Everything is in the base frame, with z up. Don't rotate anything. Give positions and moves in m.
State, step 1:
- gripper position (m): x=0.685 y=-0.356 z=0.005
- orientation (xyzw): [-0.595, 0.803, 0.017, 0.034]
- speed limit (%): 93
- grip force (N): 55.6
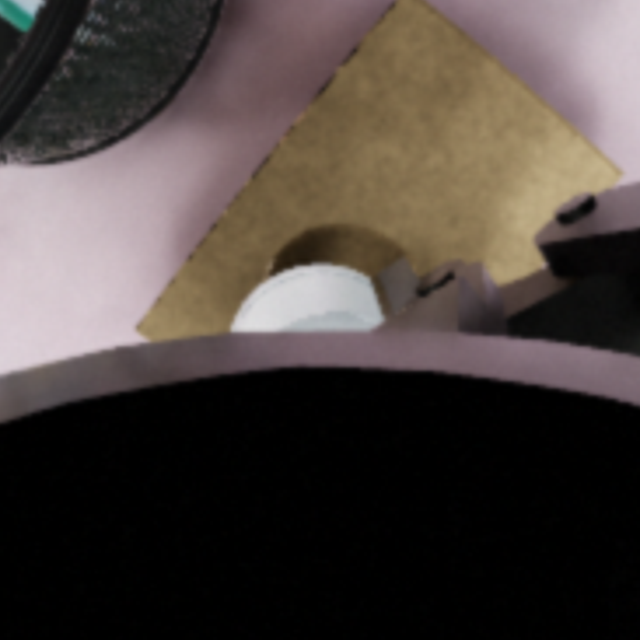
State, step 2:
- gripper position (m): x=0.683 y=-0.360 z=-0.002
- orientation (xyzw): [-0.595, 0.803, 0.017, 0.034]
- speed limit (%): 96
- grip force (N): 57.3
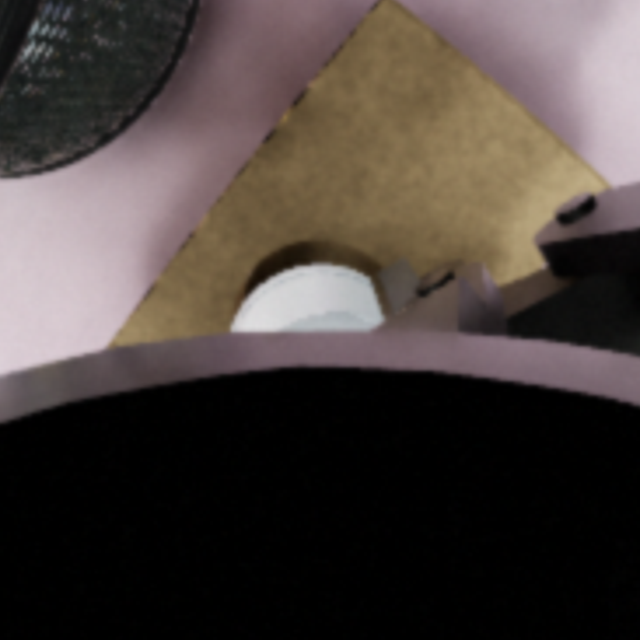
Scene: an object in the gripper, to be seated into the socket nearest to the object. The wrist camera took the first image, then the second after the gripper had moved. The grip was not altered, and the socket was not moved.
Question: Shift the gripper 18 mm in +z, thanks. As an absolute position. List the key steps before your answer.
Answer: Now at x=0.683 y=-0.360 z=-0.002
Move by x=0.000 y=0.000 z=0.018
x: 0.683 + 0.000 = 0.683
y: -0.360 + 0.000 = -0.360
z: -0.002 + 0.018 = 0.016
Answer: x=0.683 y=-0.360 z=0.016
